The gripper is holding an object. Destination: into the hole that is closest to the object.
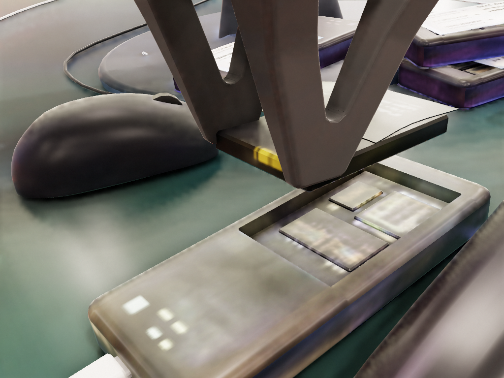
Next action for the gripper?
Tilt the object's top 5° to the left and 4° toward the viewer, pivoting on its lower end. Shift the object 4.1 mm to the right and 2.8 mm away from the viewer. Then push it straight in.

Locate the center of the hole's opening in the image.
(350, 211)

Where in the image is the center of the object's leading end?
(333, 141)

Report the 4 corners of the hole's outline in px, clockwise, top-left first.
(236, 229), (365, 157), (463, 194), (330, 287)

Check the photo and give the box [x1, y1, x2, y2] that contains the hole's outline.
[236, 157, 463, 287]

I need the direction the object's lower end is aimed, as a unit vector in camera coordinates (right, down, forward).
[0.02, 0.89, 0.45]

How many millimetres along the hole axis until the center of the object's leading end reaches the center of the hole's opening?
23.9 mm

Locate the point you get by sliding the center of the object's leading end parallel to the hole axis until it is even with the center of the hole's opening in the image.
(336, 217)

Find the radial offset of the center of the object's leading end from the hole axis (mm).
4.9 mm
